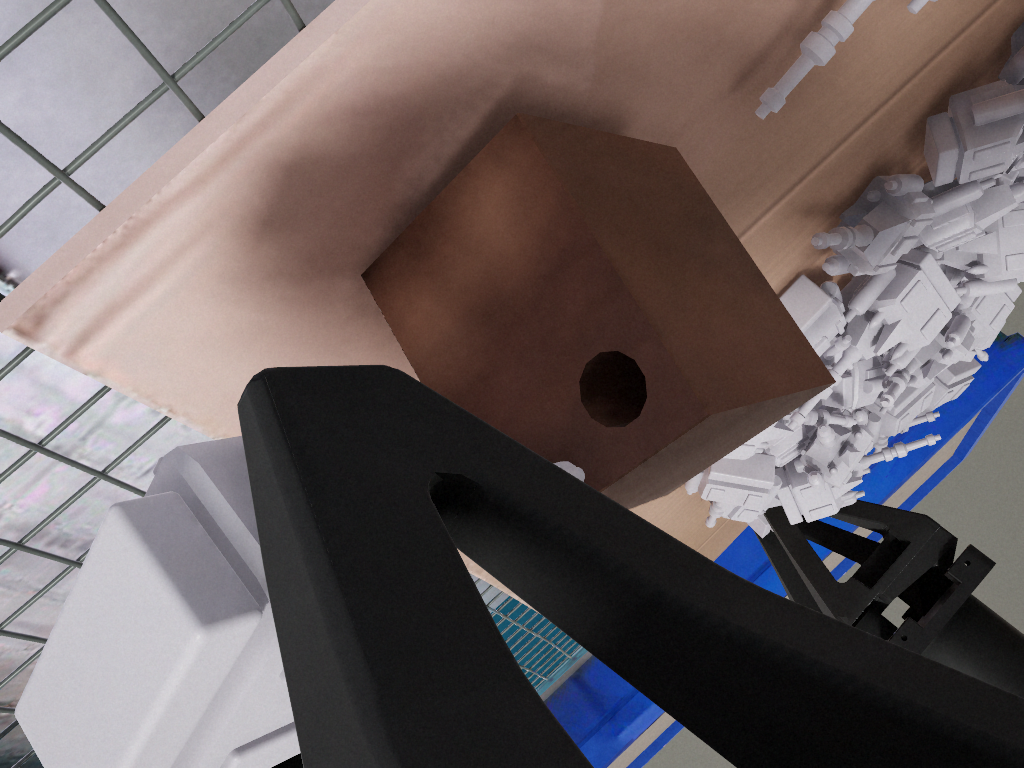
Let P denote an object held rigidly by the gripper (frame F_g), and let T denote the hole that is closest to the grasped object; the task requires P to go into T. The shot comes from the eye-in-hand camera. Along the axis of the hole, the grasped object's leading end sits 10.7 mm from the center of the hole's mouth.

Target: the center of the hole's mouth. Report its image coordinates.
(612, 389)
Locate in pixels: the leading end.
(577, 475)
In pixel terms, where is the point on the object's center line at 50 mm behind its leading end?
(254, 572)
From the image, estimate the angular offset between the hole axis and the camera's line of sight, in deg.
30 deg
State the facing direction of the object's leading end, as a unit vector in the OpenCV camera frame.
[0.59, -0.09, 0.80]
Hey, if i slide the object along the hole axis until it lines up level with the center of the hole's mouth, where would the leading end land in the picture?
(620, 462)
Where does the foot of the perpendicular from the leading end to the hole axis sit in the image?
(569, 397)
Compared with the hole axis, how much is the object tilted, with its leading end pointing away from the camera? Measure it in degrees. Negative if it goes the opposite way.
-1
